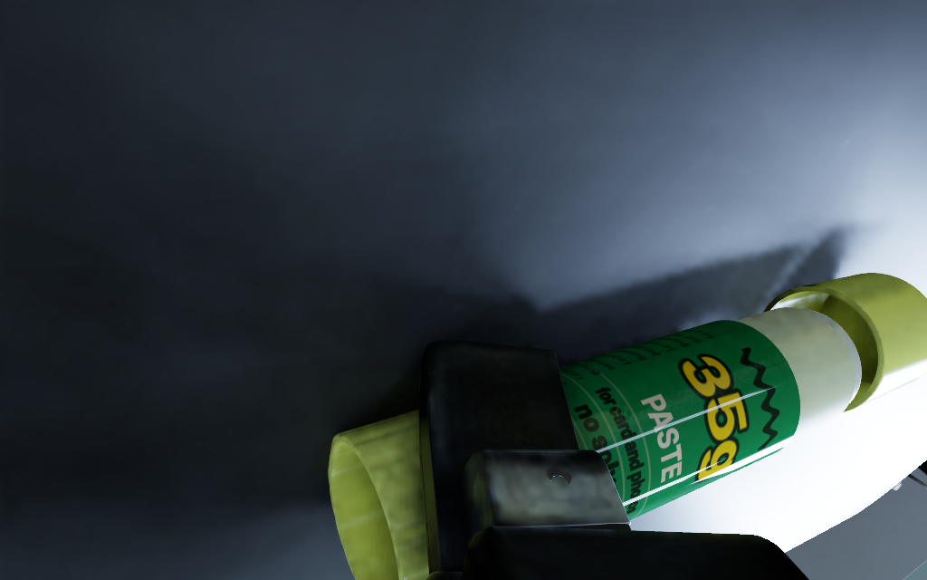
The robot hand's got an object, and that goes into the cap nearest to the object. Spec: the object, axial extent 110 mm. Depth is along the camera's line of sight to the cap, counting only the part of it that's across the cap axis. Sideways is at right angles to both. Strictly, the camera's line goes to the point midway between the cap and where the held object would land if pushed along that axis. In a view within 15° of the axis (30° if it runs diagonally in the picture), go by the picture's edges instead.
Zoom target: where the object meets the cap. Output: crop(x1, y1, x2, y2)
crop(427, 80, 927, 580)
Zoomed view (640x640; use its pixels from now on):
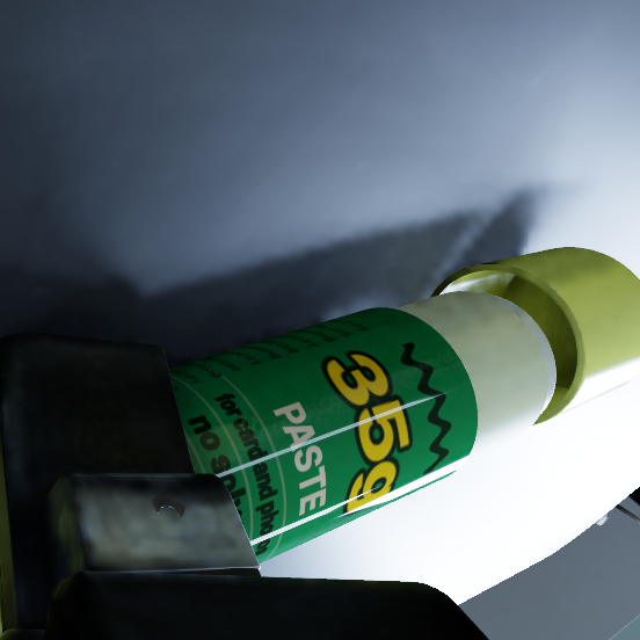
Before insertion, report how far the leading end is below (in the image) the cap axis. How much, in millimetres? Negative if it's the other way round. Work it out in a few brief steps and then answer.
Leading end at (488, 359), cap at (496, 345)
Gap along the axis ≈ 3.7 mm
Pushed straight in, it lands at (499, 355)
Its miss has a component of 10.8 px toward the bottom of the picture
Scale that way ≈ 5.71 px/mm
Offset = 10.8 / 5.71 = 1.9 mm
Final answer: 1.9
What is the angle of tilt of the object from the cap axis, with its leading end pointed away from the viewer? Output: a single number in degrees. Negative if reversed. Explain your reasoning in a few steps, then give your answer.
If it were straight, the object would be seen about 32° from end-on
It's seen about 37° from end-on
Its rear end leans 37 - 32 = 5° away from the viewer, so its leading end points toward the viewer
Final answer: -5
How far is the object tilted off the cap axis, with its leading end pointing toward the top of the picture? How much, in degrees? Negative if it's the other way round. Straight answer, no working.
1
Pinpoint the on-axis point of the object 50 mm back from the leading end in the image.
(285, 435)
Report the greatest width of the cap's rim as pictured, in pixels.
161 px
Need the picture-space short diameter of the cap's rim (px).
137 px
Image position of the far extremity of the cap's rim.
(432, 367)
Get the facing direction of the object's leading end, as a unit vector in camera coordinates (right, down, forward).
[0.86, -0.18, 0.48]
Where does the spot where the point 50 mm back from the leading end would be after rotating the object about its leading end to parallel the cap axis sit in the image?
(305, 422)
